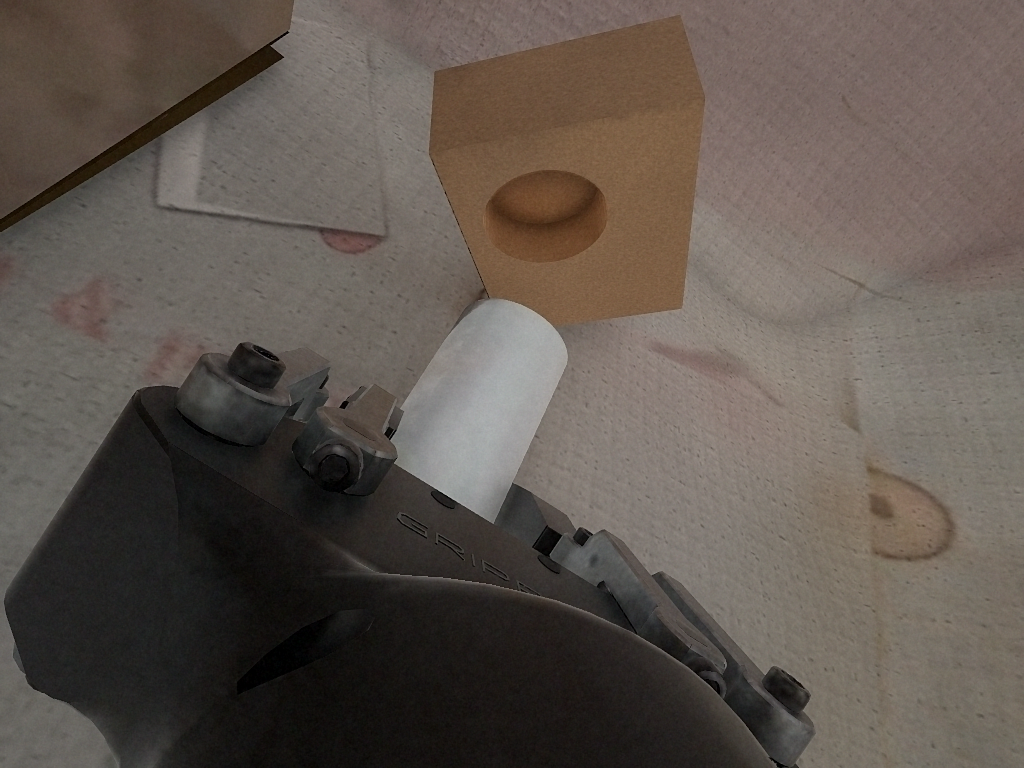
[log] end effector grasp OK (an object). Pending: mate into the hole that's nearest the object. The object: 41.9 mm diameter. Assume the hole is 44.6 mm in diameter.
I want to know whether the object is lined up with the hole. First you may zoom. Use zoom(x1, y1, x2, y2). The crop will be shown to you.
zoom(210, 90, 700, 580)
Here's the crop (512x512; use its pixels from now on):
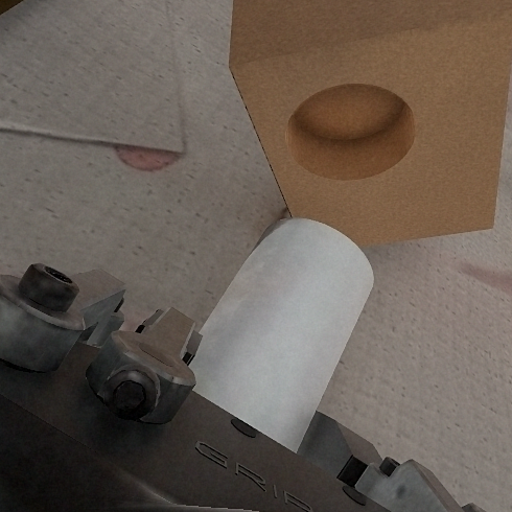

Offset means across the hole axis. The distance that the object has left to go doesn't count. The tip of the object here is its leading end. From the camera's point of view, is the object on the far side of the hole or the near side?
The far side

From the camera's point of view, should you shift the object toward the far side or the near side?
The near side

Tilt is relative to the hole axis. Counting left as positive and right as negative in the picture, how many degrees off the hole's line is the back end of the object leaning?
24°

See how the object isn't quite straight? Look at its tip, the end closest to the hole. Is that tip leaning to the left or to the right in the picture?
Right

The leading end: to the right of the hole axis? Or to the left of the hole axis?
left

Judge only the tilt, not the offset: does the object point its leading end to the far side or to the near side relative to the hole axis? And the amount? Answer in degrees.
far side, 9°

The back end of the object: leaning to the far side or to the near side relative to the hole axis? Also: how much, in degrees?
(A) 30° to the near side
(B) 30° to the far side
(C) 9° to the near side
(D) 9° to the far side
C

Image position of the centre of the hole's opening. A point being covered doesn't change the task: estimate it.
(350, 136)

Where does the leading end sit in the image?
(316, 263)

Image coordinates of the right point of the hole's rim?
(416, 132)

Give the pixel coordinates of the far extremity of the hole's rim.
(350, 180)

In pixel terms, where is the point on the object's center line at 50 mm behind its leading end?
(251, 382)

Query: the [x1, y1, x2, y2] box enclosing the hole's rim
[285, 83, 415, 180]

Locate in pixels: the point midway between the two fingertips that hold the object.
(248, 378)

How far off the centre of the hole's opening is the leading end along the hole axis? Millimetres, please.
37.4 mm

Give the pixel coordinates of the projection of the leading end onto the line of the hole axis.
(356, 225)

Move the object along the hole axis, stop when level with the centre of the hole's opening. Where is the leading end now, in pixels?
(314, 179)

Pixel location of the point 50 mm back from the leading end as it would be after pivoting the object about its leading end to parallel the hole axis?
(320, 402)

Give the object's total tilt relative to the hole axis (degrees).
25°
